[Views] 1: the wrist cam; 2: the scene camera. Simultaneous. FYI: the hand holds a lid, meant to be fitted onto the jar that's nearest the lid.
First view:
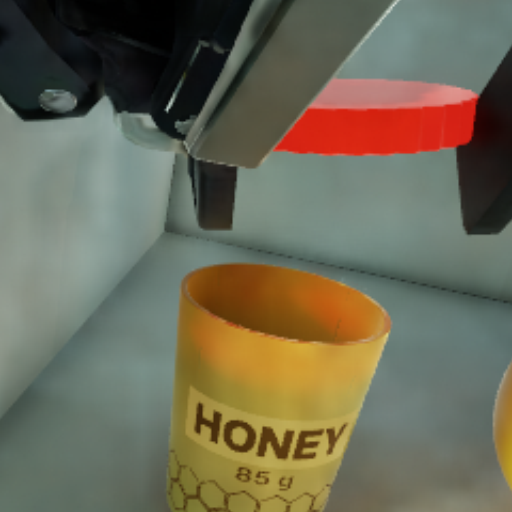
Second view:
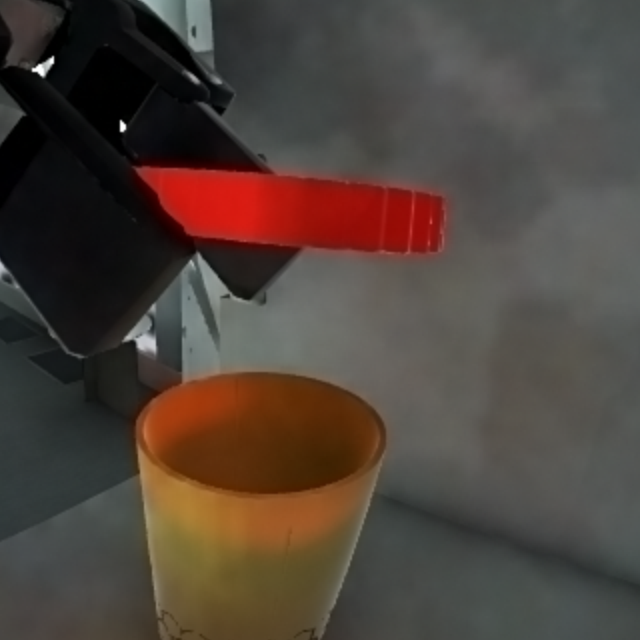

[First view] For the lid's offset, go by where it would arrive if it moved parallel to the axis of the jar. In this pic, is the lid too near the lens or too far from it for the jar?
Too far
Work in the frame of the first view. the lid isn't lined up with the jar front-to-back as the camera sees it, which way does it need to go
forward, toward the camera
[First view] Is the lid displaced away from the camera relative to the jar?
Yes
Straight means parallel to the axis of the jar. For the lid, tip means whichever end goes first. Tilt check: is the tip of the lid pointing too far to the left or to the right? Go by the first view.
right
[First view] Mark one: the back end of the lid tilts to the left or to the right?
left
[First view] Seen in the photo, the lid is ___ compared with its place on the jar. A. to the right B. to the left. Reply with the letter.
A
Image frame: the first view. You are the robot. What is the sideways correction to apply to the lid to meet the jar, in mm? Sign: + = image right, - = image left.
-3.9 mm
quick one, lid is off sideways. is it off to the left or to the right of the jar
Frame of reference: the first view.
to the right
